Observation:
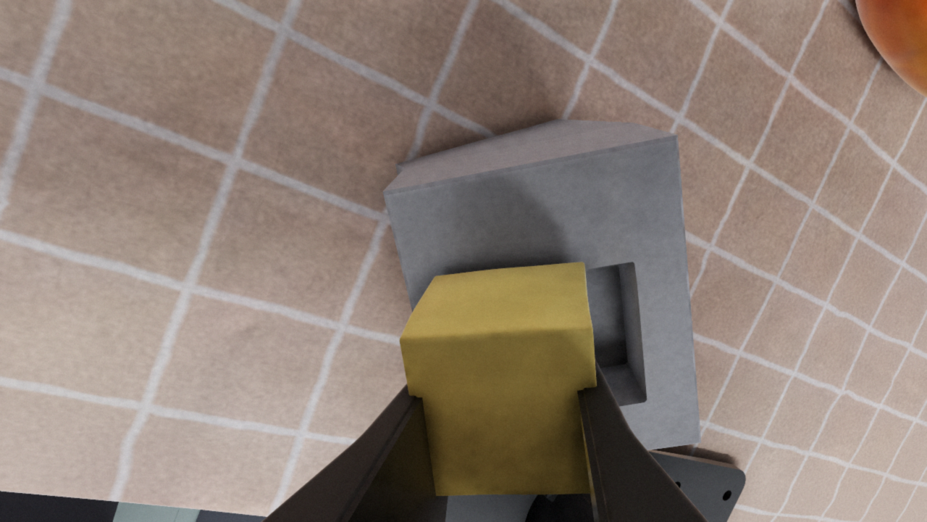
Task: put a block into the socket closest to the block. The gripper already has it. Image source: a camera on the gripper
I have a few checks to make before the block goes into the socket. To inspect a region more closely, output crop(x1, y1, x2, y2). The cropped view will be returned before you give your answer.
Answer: crop(260, 62, 720, 522)
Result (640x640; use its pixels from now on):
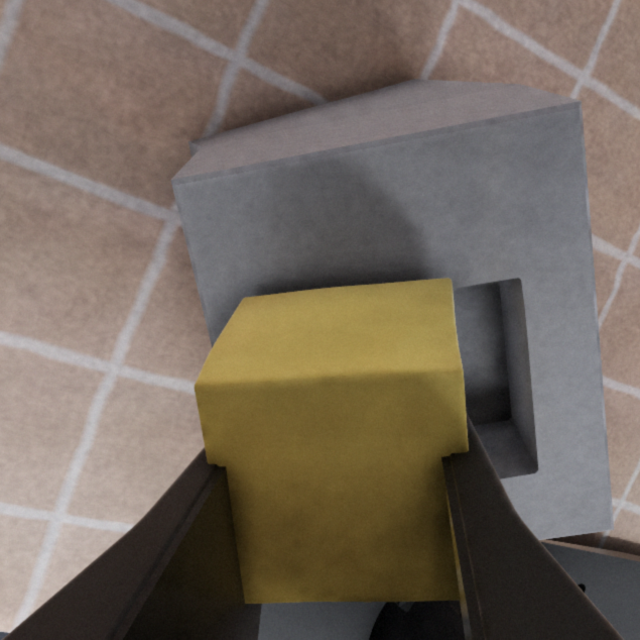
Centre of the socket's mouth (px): [423, 397]
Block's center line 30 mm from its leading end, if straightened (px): [365, 482]
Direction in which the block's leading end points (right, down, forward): [0.13, -0.30, 0.95]
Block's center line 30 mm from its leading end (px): [344, 479]
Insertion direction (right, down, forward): [0.04, -0.31, 0.95]

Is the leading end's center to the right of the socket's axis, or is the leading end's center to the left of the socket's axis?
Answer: Left

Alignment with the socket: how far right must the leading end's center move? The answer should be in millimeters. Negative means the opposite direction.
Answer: 11

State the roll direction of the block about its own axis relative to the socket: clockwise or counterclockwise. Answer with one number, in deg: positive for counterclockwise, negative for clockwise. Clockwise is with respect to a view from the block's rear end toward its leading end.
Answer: -4
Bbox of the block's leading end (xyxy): [239, 275, 464, 477]
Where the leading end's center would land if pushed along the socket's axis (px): [352, 367]

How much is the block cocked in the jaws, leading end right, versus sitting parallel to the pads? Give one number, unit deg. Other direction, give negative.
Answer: -2

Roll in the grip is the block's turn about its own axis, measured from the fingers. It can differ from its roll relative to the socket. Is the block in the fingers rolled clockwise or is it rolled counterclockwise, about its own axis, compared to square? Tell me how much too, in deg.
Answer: Clockwise, 1°

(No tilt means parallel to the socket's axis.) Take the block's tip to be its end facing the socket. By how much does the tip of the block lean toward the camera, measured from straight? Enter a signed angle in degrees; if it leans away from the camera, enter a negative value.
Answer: -2°

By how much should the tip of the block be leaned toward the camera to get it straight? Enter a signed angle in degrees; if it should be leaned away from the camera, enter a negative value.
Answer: 2°

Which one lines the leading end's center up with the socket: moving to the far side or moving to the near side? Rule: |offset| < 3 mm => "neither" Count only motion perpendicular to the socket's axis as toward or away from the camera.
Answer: Far side

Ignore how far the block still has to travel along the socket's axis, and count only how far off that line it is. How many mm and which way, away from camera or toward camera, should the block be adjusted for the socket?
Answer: 9 mm away from the camera.
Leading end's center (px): [354, 383]

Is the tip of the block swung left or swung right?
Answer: It's swung right.

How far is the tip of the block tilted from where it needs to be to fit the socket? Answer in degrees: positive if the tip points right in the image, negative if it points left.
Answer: +5°
